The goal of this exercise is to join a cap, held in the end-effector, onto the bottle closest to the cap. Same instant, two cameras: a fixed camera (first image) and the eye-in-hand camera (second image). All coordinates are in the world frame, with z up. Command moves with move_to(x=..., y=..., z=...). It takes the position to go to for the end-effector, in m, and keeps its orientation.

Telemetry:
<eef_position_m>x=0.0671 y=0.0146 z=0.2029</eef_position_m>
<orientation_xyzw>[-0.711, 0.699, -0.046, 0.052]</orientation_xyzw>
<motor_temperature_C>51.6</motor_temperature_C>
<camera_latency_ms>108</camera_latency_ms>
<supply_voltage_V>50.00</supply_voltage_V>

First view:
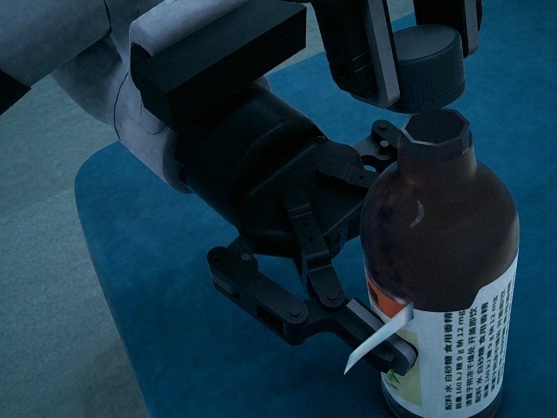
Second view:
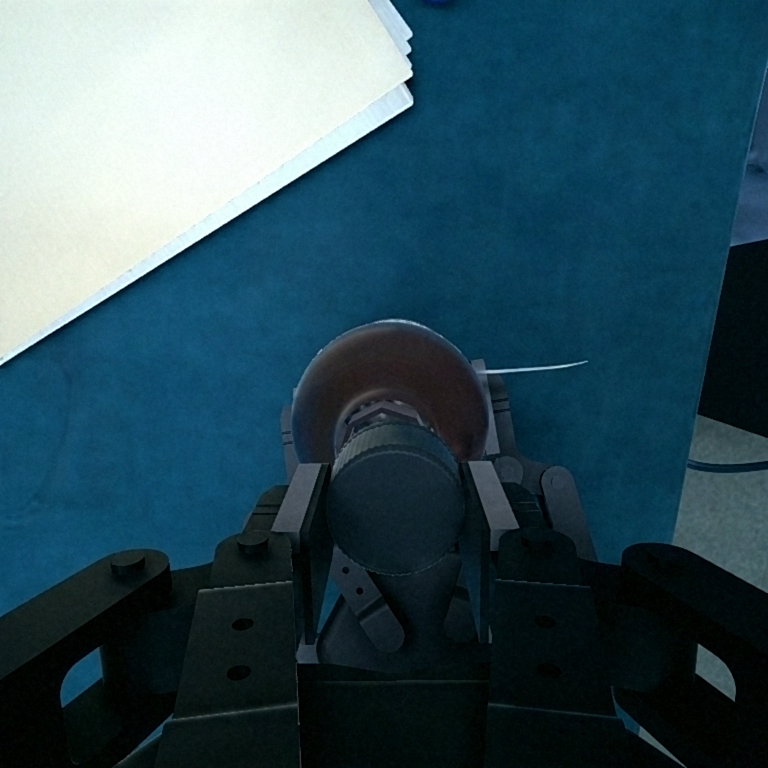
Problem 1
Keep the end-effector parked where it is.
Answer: move_to(x=0.0671, y=0.0146, z=0.2029)

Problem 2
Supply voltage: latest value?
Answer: 50.00 V
